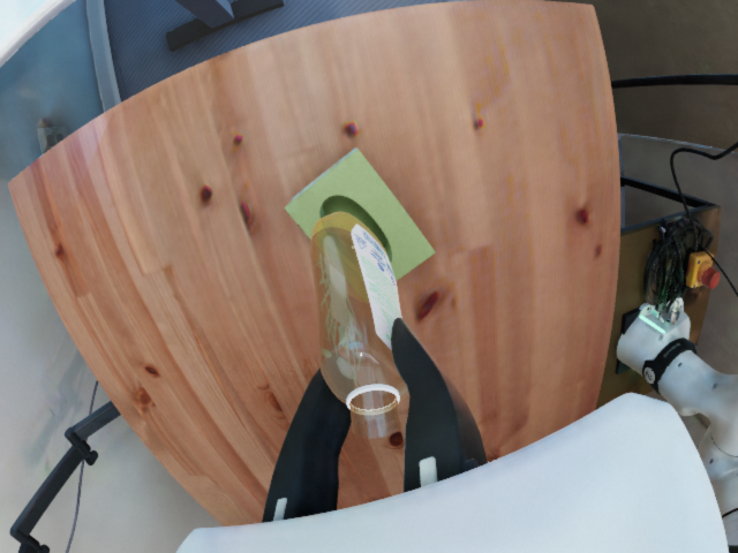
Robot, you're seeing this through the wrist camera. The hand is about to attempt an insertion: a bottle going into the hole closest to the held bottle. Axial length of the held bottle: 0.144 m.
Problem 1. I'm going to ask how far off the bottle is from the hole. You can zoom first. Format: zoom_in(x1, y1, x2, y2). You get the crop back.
zoom_in(150, 110, 580, 540)
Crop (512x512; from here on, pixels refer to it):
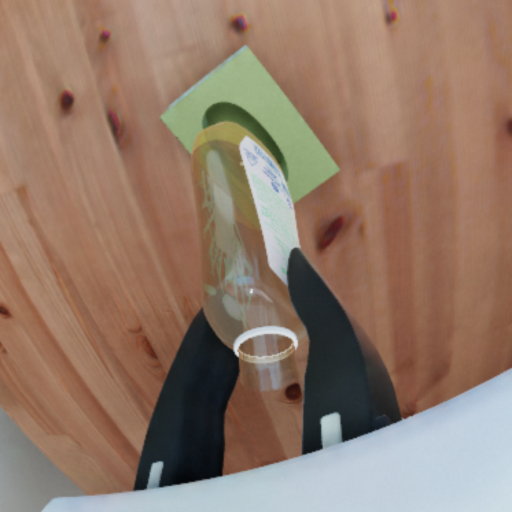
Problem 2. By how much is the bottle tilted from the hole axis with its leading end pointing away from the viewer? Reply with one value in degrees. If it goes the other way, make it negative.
-16
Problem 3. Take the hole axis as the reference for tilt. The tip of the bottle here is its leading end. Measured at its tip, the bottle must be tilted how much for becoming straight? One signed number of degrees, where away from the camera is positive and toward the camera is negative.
+16°
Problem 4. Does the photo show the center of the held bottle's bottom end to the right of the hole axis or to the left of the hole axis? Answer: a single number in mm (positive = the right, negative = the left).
-3.8
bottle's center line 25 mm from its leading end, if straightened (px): (243, 175)
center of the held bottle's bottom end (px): (241, 161)
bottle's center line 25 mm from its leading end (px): (244, 185)
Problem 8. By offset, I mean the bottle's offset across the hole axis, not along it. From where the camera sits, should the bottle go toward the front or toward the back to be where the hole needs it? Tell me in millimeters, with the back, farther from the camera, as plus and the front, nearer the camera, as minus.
+1.8 mm
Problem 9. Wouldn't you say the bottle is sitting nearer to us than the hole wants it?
Yes
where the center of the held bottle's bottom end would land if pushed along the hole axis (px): (240, 147)
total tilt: 16°
